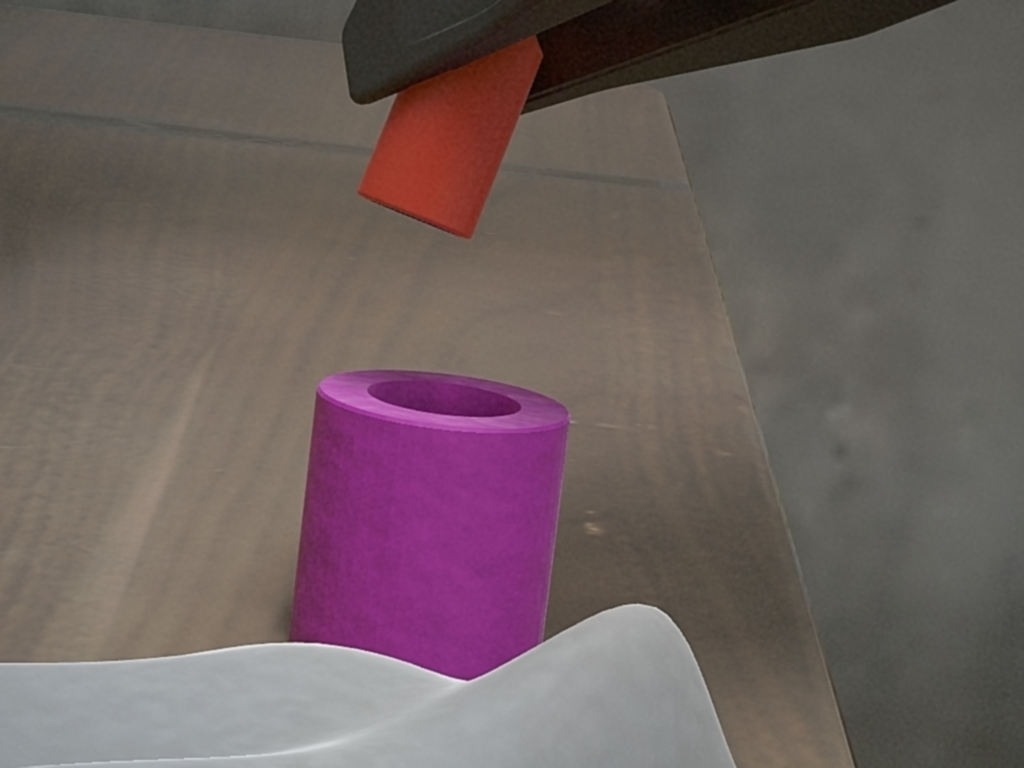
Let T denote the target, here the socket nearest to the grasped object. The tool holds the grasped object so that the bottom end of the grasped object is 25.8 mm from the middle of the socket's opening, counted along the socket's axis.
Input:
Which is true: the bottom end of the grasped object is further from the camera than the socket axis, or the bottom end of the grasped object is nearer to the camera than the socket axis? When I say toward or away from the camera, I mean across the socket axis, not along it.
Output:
Further
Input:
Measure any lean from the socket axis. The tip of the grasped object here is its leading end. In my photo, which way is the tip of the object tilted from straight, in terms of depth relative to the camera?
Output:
Toward the camera
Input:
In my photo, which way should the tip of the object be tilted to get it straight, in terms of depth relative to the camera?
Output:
Away from the camera
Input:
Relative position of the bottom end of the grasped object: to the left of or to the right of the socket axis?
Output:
Left
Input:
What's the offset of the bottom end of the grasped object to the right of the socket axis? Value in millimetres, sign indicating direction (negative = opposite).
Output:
-8
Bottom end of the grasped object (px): [413, 217]
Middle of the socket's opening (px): [444, 398]
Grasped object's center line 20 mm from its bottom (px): [464, 90]
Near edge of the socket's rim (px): [442, 414]
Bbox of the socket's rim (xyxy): [366, 380, 521, 417]
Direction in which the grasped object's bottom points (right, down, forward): [-0.38, 0.93, 0.02]
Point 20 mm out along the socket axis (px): [460, 265]
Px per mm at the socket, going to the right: 6.8
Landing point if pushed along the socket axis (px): [393, 389]
